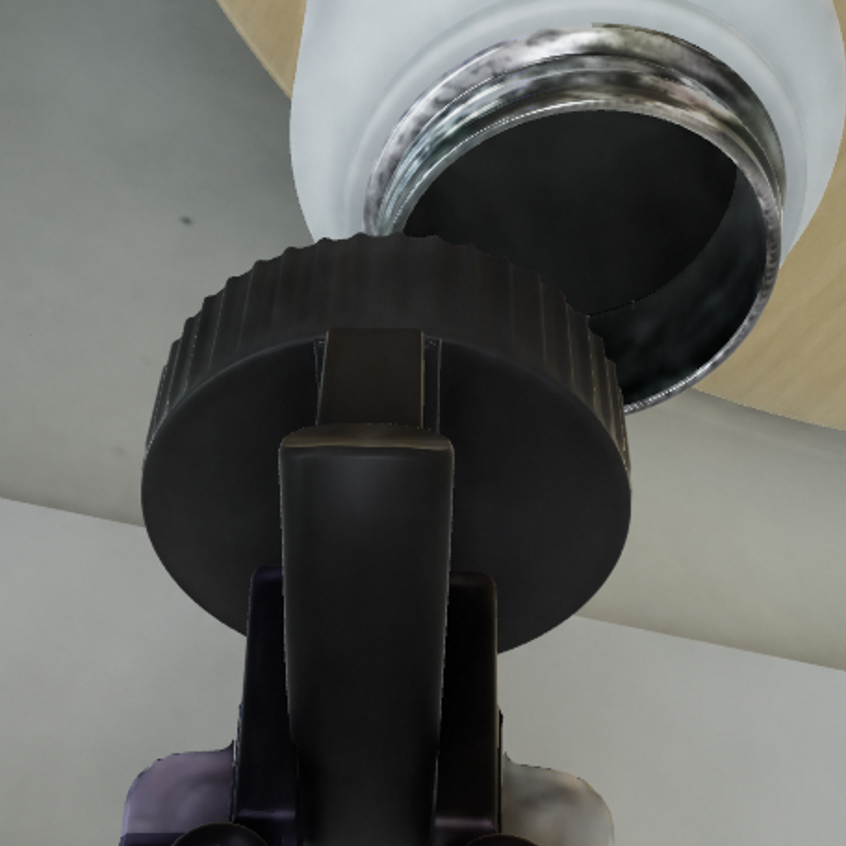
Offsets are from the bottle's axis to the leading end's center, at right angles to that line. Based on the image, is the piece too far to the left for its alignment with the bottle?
Yes
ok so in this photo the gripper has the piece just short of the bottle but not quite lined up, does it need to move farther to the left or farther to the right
farther to the right
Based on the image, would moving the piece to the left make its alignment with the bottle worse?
Yes
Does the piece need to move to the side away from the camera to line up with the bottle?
No
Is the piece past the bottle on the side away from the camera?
Yes
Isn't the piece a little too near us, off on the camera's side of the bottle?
No
